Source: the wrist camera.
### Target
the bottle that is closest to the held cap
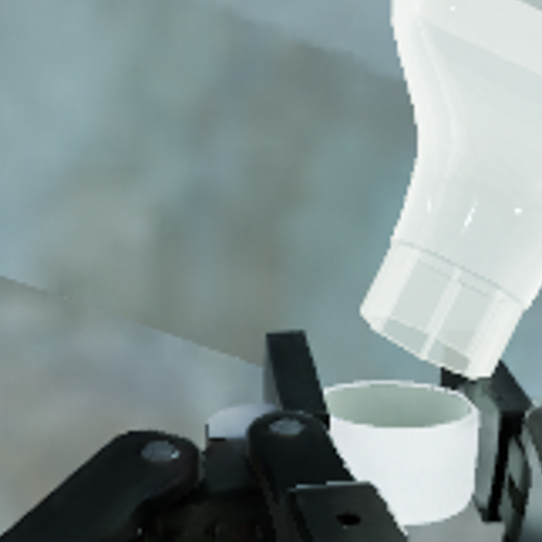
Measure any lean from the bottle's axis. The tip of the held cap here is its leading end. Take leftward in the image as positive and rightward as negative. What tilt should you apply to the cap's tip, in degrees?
-24°
